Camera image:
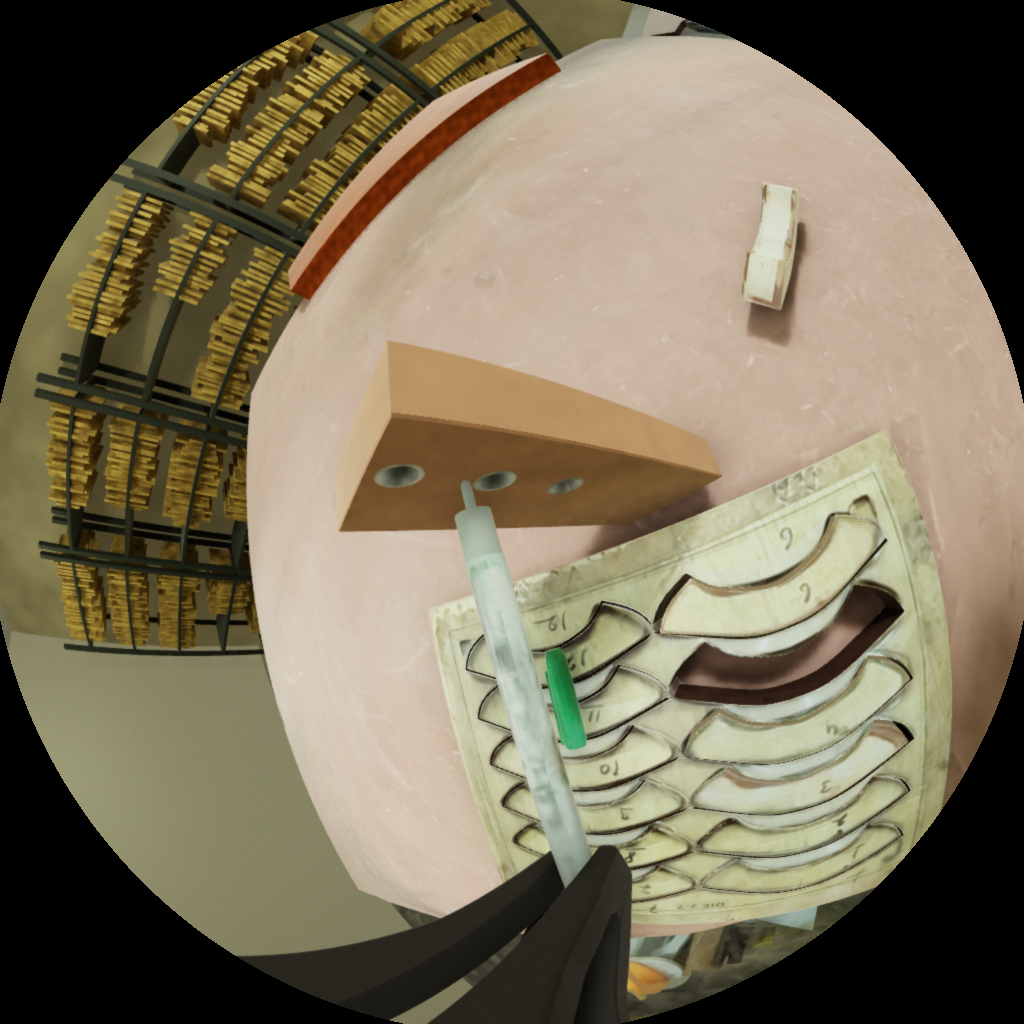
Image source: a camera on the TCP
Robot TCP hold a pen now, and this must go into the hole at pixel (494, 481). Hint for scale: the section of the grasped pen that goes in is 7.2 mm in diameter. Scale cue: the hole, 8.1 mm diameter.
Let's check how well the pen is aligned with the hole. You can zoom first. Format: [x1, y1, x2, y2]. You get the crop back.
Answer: [380, 390, 650, 660]
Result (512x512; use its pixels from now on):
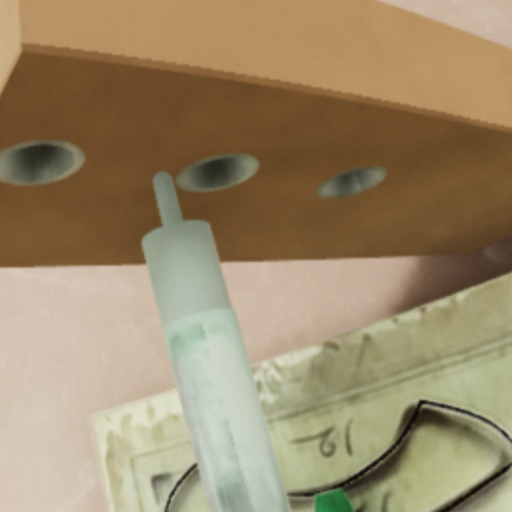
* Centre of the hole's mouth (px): (217, 173)
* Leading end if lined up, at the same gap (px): (221, 188)
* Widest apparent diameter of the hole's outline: 68 px
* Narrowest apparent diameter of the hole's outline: 27 px
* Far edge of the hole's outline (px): (219, 186)
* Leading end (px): (160, 172)
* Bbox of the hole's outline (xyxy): [184, 157, 250, 188]

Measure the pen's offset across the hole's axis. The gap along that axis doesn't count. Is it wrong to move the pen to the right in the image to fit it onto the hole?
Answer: No

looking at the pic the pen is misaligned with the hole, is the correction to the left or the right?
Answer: to the right
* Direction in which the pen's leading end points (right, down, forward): [-0.26, -0.91, 0.31]

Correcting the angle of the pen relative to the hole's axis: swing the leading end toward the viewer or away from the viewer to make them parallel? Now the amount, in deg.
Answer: Away, 0.2°
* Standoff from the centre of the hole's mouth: 1.9 mm
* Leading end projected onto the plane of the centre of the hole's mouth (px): (157, 156)

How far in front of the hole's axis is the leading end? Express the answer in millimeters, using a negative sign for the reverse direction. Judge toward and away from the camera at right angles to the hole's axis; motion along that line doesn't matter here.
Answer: 8.0
